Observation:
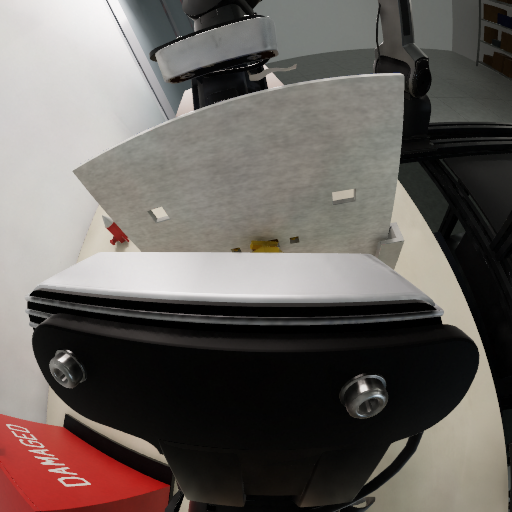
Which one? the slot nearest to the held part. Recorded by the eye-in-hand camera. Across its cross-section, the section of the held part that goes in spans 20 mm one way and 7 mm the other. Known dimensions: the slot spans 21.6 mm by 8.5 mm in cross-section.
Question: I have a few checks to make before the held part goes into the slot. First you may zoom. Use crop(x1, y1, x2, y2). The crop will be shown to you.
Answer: crop(210, 180, 310, 280)
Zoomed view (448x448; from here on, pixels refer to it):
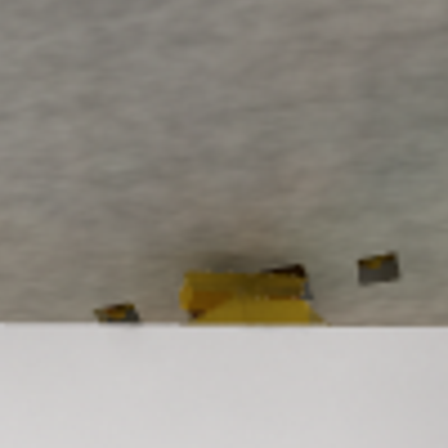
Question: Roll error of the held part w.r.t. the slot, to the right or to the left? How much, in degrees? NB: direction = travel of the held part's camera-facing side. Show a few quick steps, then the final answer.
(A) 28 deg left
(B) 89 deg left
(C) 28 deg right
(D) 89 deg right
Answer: Across its leading end, its midline runs from x=181, y=280 to x=296, y=286
Matched to the slot, that would run from x=182, y=298 to x=297, y=267
So it's rolled about 28° to the right
So: C
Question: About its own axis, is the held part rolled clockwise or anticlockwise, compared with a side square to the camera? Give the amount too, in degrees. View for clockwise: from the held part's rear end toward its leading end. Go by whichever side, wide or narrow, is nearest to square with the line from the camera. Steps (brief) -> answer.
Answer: Across its leading end, its midline runs from x=181, y=280 to x=296, y=286
Square to the camera, that would run from x=180, y=293 to x=298, y=272
So it's rolled about 20° clockwise
So: Clockwise, 20 deg
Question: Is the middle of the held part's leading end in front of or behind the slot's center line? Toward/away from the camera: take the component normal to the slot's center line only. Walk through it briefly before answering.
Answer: Leading end at x=239, y=283, slot at x=245, y=294
Gap along the axis ≈ 2.1 mm
Pushed straight in, it lands at x=239, y=273
Its miss has a component of 21.1 px toward the viewer
Scale that way ≈ 3.78 px/mm
Offset = 21.1 / 3.78 = 5.6 mm
So: In front
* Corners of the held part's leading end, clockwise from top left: x=185, y=266, x=302, y=272, x=291, y=299, x=177, y=293
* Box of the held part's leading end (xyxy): [177, 266, 302, 299]
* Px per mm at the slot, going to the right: 5.8
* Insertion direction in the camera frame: [-0.02, -0.80, 0.60]
